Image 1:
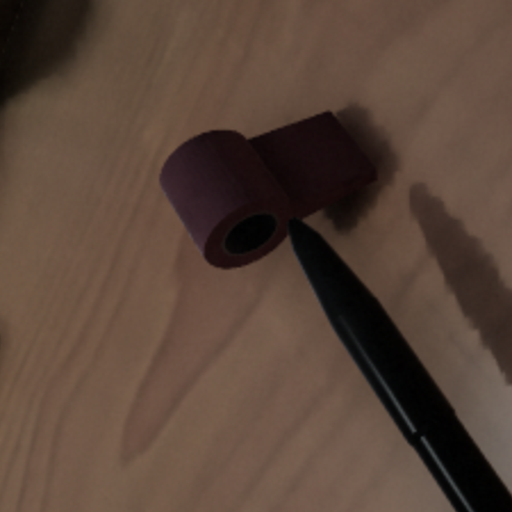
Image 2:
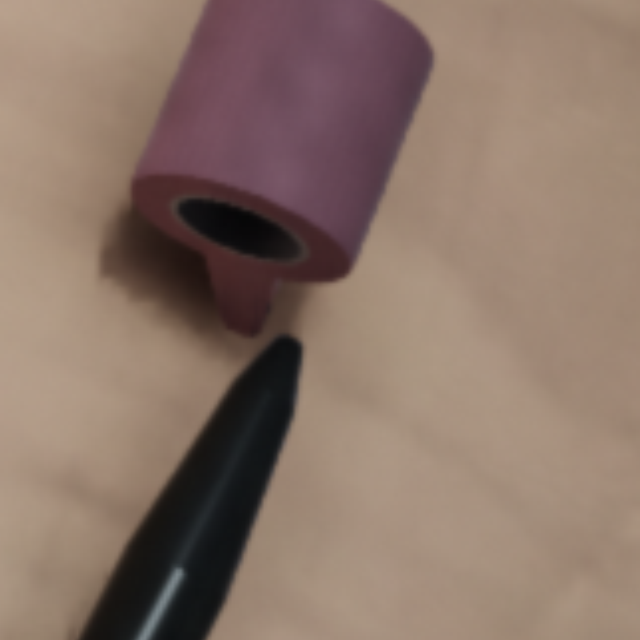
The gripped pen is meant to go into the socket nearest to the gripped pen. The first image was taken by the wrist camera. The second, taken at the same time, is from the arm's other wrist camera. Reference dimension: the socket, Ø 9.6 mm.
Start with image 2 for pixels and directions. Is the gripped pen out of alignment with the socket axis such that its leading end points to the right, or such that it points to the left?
right

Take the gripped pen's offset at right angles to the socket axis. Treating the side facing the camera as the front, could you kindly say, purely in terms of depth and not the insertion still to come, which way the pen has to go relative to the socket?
Toward the front

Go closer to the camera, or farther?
Closer.

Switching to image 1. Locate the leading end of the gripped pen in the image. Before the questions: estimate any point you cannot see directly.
[291, 220]

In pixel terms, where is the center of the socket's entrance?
[251, 234]

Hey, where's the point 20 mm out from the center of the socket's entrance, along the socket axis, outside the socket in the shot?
[309, 322]

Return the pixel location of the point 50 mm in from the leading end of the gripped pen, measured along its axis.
[468, 478]

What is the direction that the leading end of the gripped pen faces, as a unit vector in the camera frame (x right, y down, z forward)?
[-0.58, -0.73, 0.37]

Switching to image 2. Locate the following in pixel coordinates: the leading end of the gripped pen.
[292, 338]

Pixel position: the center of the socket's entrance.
[238, 230]

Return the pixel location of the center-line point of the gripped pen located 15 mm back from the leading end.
[204, 517]

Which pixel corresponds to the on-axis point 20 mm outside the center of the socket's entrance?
[137, 477]

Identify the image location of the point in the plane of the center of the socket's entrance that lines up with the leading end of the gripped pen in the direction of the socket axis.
[314, 280]

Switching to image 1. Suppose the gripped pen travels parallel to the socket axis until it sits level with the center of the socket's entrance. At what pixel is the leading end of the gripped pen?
[277, 200]
